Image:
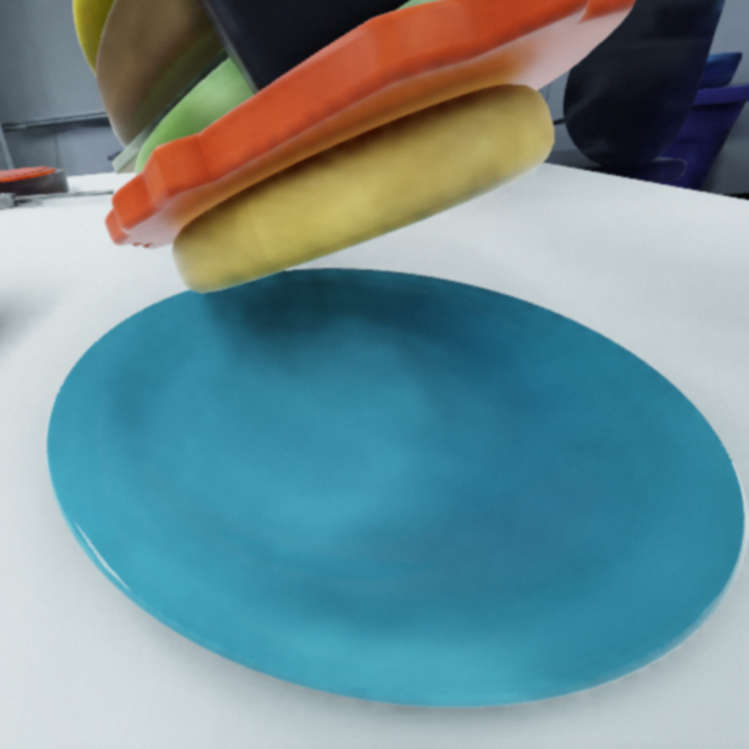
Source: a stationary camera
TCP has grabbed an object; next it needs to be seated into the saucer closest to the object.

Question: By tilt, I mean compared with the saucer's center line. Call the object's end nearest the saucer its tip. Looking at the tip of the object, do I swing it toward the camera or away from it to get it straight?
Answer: Away
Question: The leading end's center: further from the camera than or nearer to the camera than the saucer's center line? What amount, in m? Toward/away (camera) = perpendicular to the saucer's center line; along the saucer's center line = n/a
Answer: further, 0.012 m
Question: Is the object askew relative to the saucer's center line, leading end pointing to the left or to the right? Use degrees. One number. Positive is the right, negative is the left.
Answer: 21
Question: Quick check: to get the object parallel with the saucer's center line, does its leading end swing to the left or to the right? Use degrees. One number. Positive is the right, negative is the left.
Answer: -21
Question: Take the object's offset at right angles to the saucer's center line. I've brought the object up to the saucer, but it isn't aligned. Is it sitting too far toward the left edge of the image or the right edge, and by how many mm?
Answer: The right edge, 3 mm
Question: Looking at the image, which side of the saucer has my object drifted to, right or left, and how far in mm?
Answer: Right, 3 mm
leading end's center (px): [346, 241]
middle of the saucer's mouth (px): [323, 359]
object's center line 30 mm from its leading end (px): [292, 76]
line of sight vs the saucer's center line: 58°
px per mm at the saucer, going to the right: 5.7
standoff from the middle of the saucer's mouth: 0.019 m
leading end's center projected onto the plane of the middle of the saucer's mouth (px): [340, 330]
